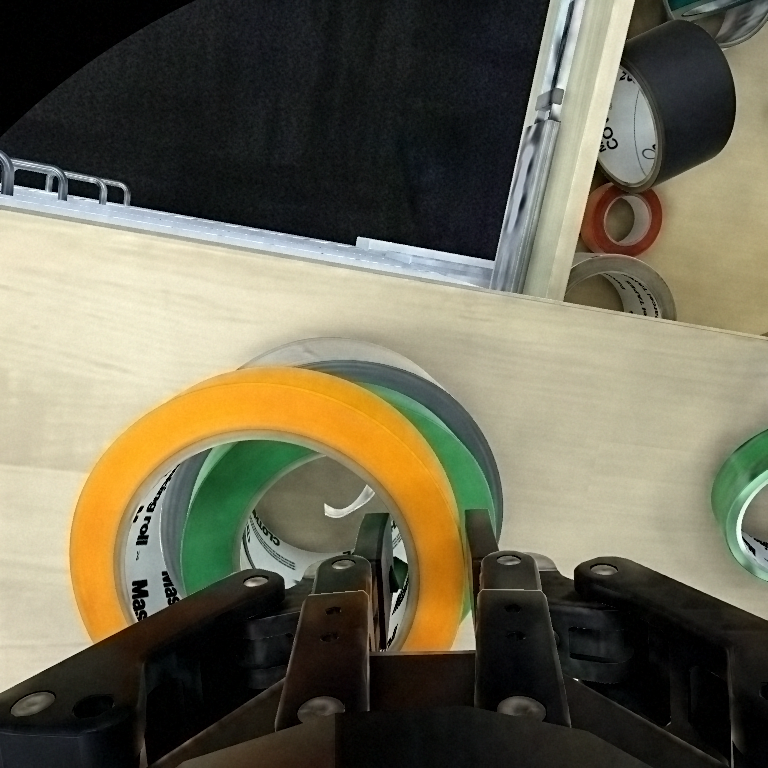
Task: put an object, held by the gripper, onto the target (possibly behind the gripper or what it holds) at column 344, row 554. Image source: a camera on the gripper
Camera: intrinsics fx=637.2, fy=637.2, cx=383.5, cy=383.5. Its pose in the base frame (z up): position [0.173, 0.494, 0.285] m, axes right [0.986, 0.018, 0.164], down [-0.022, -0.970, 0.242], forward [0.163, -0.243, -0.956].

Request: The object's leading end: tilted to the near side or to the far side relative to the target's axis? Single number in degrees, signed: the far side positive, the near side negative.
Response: 3

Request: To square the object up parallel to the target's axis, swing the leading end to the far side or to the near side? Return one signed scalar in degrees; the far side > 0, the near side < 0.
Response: -3

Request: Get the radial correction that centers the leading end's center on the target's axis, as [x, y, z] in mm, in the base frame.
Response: [22.0, -24.8, 0.0]

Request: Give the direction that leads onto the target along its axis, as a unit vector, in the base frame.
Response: [0.00, 0.00, -1.00]

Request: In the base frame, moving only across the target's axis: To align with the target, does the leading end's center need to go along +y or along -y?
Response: -y

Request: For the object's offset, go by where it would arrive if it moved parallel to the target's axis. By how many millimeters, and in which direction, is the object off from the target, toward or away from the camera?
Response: 27.0 mm toward the camera

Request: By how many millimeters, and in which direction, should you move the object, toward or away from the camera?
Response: 27.0 mm away from the camera

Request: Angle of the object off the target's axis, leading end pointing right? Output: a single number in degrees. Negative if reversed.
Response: 13

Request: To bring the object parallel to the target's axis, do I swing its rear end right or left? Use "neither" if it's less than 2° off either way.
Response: Right

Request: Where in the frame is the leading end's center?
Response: [283, 540]

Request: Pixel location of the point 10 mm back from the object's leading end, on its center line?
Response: [276, 556]

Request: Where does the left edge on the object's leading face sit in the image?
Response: [113, 551]

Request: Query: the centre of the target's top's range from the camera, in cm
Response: 24.1 cm

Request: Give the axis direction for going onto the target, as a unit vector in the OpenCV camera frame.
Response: [-0.16, -0.24, 0.96]

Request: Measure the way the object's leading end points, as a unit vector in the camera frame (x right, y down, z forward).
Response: [0.06, -0.21, 0.98]

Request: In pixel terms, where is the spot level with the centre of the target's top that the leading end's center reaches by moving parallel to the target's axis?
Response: [282, 494]

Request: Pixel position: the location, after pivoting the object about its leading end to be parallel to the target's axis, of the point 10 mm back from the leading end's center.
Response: [284, 556]
